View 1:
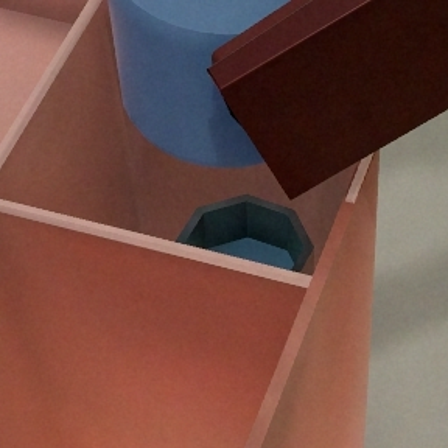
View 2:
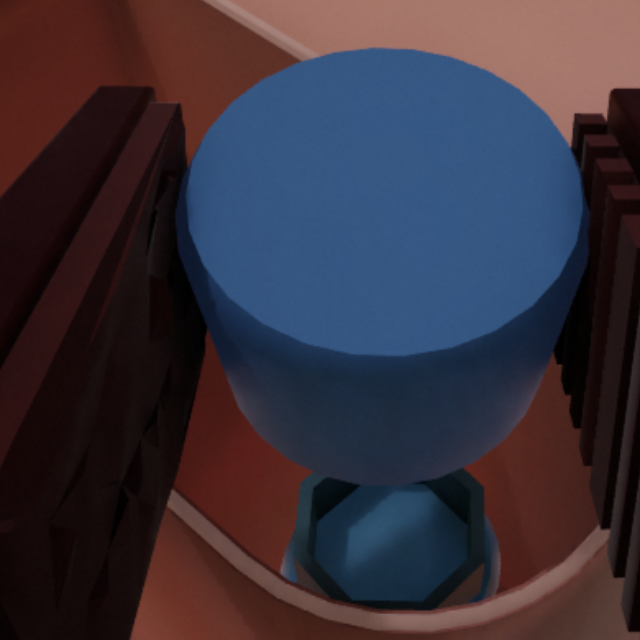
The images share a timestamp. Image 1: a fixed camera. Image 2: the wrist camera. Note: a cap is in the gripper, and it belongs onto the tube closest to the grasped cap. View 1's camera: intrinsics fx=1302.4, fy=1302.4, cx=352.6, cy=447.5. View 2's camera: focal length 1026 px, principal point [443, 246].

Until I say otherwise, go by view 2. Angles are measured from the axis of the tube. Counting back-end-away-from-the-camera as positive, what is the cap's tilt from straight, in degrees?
-4 degrees
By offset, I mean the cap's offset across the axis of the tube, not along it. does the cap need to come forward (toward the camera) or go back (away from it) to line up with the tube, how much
forward, 1.8 mm
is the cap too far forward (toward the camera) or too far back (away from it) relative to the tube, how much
too far back, 1.8 mm
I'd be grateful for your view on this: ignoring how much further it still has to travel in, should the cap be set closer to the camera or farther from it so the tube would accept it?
closer
